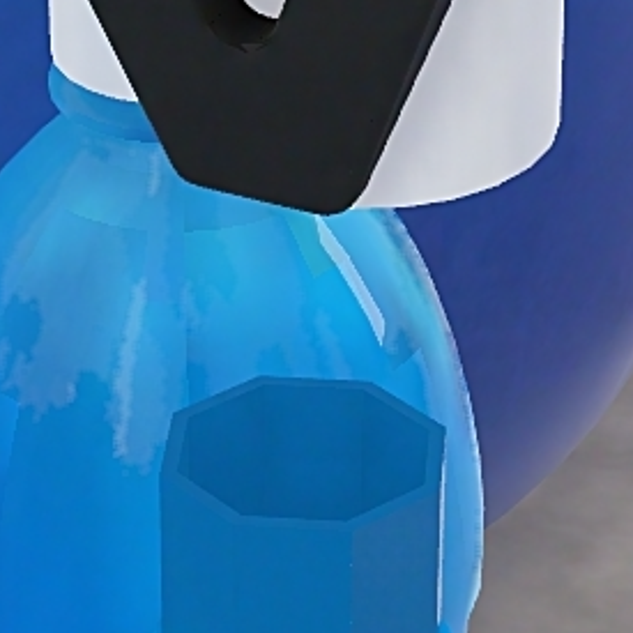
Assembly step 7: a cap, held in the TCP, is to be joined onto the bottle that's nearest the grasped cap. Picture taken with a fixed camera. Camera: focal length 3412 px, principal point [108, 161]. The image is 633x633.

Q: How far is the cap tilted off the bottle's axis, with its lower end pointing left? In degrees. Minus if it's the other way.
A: 0
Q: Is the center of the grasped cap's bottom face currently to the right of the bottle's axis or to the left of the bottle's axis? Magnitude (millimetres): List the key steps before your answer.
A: Lower end at [364, 114], bottle at [304, 450]
Gap along the axis ≈ 34.1 mm
Pushed straight on, it lands at [358, 476]
Its miss has a component of 54.5 px right
Scale that way ≈ 11.84 px/mm
Offset = 54.5 / 11.84 = 4.6 mm
=> 4.6 mm right
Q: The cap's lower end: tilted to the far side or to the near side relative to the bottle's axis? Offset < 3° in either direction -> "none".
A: none
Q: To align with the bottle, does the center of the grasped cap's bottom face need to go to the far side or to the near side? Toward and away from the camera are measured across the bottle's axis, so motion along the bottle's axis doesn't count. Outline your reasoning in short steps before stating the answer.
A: Lower end at [364, 114], bottle at [304, 450]
Gap along the axis ≈ 34.1 mm
Pushed straight on, it lands at [358, 476]
Its miss has a component of 24.6 px to the near side
Scale that way ≈ 6.42 px/mm
Offset = 24.6 / 6.42 = 3.8 mm
=> far side
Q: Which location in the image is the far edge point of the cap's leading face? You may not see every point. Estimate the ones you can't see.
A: [363, 28]
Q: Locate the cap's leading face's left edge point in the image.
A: [170, 113]
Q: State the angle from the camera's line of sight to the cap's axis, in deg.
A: 62
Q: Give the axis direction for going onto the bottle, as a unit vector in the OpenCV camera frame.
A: [0.02, 0.89, 0.46]
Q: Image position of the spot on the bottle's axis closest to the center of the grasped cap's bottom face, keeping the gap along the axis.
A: [306, 92]
